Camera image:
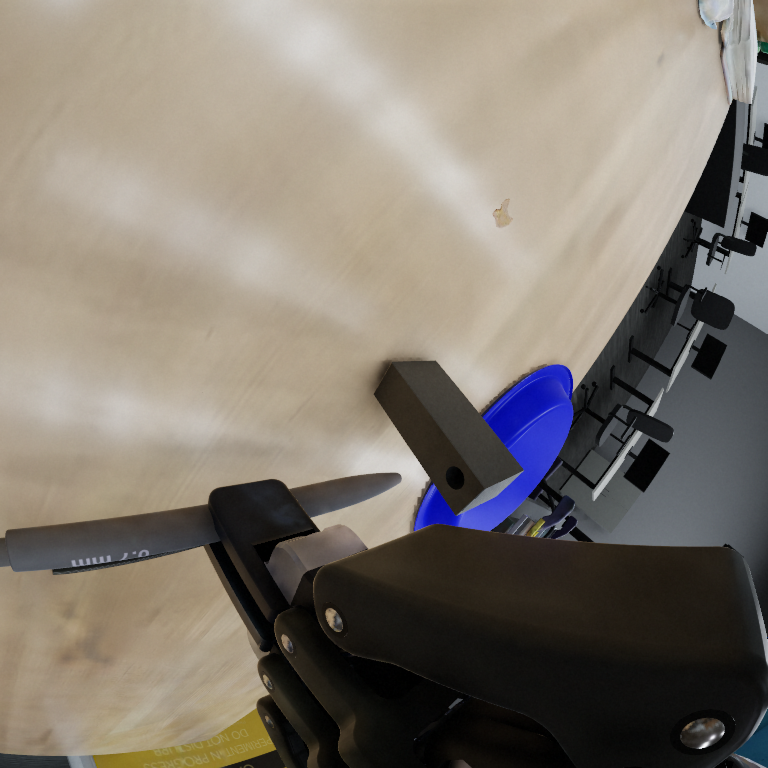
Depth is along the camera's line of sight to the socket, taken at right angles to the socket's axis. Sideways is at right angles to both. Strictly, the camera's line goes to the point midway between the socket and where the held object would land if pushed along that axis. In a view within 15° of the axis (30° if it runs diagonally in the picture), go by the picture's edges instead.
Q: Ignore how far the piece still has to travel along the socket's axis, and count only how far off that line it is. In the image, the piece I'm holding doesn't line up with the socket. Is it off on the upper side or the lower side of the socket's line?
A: upper

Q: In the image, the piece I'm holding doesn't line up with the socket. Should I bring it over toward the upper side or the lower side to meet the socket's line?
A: lower

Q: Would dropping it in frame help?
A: Yes

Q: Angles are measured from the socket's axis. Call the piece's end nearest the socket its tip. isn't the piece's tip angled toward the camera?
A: no

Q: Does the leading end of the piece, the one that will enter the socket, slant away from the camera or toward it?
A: away

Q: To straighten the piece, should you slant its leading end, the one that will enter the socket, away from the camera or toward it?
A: toward

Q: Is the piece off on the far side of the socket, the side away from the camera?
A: Yes
